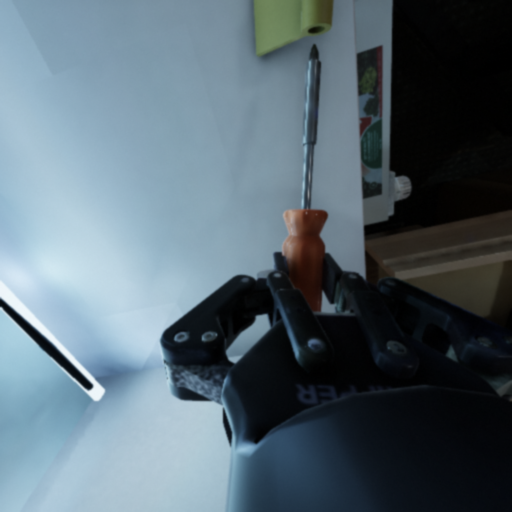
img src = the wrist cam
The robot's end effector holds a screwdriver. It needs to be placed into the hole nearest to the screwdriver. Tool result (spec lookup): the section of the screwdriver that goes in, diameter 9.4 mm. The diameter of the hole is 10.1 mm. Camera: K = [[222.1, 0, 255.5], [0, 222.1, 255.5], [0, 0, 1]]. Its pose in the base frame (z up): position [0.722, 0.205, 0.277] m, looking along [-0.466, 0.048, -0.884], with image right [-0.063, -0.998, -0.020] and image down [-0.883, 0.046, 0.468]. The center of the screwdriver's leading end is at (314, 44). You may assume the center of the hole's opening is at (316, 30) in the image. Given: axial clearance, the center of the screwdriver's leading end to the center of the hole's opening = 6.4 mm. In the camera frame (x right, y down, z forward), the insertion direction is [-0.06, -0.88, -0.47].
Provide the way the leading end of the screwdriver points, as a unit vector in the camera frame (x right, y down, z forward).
[0.02, -0.99, -0.16]
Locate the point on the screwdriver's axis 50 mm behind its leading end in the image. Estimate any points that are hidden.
(309, 130)
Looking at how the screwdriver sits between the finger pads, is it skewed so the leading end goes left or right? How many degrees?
0°
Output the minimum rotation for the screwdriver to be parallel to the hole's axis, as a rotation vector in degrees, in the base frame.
[0, -19, 4]
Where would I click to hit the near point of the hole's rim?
(316, 26)
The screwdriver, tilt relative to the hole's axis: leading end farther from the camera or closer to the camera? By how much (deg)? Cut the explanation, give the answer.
Farther, 19°
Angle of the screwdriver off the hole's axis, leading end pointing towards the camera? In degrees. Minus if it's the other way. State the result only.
-19
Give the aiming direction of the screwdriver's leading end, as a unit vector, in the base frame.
[0.94, -0.07, -0.32]
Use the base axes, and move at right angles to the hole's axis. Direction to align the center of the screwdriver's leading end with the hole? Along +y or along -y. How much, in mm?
-y, 0.5 mm
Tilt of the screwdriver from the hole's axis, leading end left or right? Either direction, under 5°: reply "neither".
neither
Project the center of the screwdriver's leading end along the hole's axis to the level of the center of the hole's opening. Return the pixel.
(315, 30)
